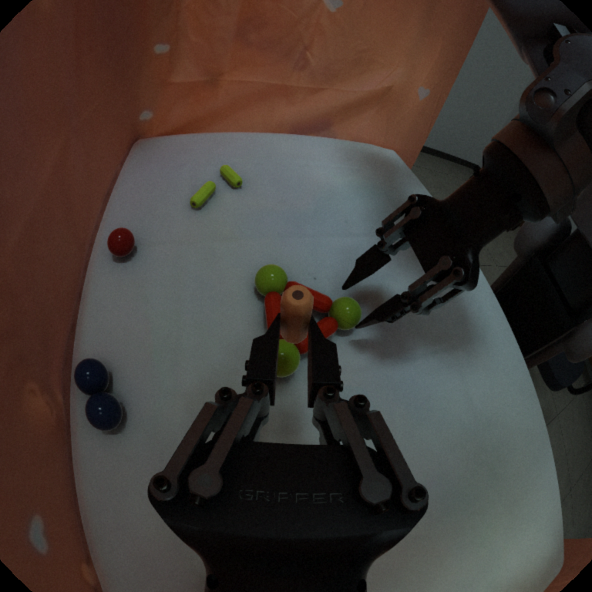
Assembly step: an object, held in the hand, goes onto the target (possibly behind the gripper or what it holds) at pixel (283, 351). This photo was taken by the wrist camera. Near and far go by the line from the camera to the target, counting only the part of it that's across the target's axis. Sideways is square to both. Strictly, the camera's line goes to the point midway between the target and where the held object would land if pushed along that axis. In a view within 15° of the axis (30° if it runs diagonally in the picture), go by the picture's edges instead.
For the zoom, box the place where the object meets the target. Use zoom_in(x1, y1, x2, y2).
zoom_in(230, 300, 330, 400)
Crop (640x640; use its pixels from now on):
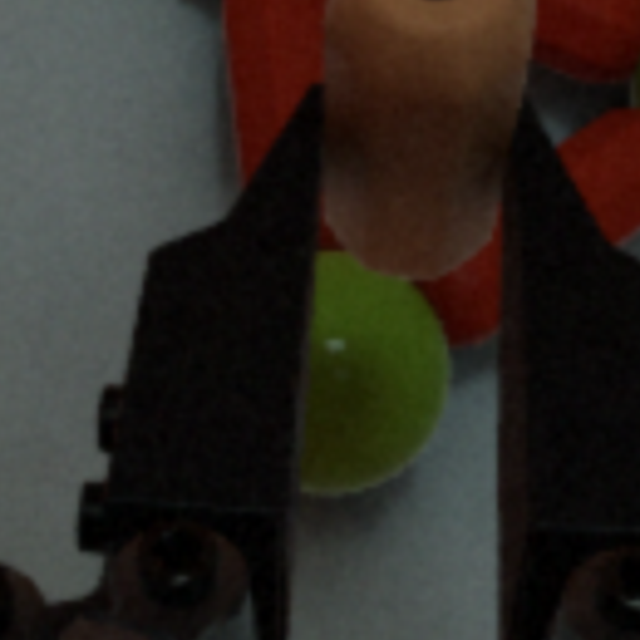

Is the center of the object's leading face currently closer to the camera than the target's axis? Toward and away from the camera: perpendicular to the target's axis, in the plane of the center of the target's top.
Yes

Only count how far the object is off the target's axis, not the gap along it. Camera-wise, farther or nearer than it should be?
Nearer

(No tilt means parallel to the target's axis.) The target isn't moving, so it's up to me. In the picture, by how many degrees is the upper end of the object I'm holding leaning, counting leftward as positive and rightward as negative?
7.6°

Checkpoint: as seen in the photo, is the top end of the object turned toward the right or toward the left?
left

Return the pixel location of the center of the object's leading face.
(399, 312)

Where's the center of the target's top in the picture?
(345, 330)

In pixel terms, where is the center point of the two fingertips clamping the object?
(417, 103)

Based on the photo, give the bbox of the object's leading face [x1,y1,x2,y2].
[280, 204, 519, 425]

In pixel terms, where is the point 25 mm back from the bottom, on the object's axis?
(408, 228)

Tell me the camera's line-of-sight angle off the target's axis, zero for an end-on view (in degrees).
22.0

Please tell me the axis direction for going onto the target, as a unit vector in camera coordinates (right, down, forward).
[-0.19, 0.52, 0.83]
